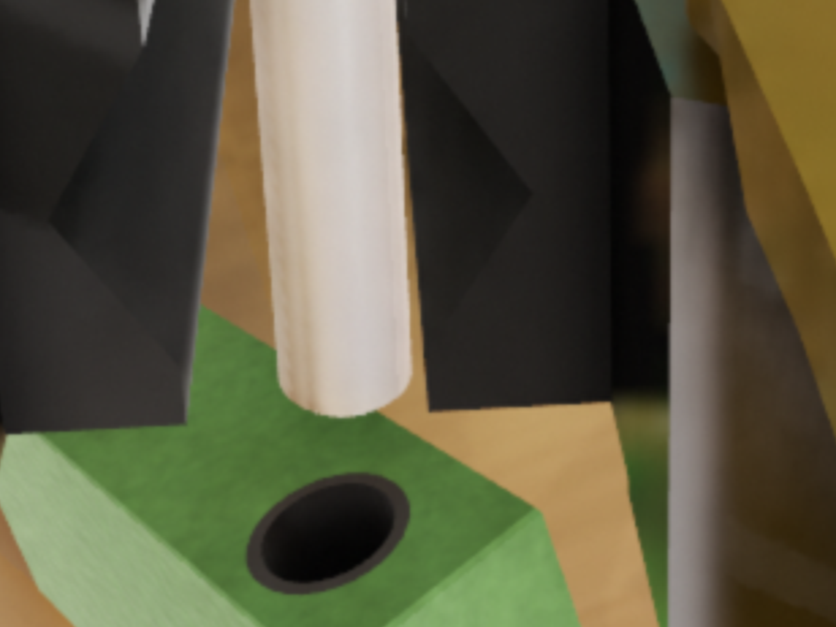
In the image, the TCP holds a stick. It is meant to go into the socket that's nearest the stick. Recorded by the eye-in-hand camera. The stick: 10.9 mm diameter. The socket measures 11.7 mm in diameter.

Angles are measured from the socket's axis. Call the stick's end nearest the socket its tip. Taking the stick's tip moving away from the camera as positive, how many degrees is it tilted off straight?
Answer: 5°
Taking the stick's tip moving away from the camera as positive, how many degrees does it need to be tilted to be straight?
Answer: -5°
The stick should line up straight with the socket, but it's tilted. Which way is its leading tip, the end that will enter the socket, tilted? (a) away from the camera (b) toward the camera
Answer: a
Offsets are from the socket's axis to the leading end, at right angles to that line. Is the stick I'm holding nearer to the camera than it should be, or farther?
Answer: It's farther than it should be.
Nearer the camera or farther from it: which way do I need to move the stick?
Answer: Nearer the camera.
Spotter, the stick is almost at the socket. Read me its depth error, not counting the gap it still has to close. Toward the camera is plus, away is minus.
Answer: -1.9 mm
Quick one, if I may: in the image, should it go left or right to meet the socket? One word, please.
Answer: left
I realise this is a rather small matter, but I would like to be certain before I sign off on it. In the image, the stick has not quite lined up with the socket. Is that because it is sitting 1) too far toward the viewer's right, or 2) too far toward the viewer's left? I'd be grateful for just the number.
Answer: 1
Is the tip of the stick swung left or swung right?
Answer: It's swung left.
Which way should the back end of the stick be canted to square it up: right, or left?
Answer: It should be canted left.
